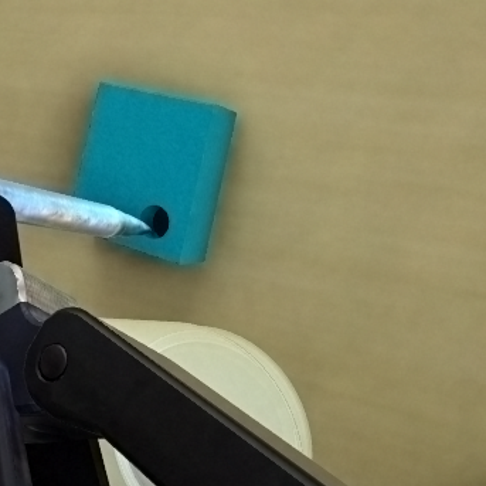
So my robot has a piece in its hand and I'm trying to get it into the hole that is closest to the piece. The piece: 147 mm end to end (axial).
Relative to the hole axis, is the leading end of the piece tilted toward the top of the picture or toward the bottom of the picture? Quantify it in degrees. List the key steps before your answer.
Leading end at [151, 230]
50 mm back along its center line: [73, 212]
If it were straight, that would be at [72, 229]
The difference has a component of 16.9 px toward the top of the picture
At about 3.9 px/mm, that's 16.9 / 3.9 = 4.3 mm
Its rear end leans asin(4.3 / 50) = 5° that way, so its leading end points toward the bottom of the picture
Answer: down, 5°
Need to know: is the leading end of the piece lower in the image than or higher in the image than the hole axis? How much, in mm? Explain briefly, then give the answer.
Leading end at [151, 230], hole at [153, 222]
Gap along the axis ≈ 1.4 mm
Pushed straight in, it lands at [152, 230]
Its miss has a component of 8.9 px toward the bottom of the picture
Scale that way ≈ 3.23 px/mm
Offset = 8.9 / 3.23 = 2.8 mm
Answer: lower, 2.8 mm
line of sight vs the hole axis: 24°
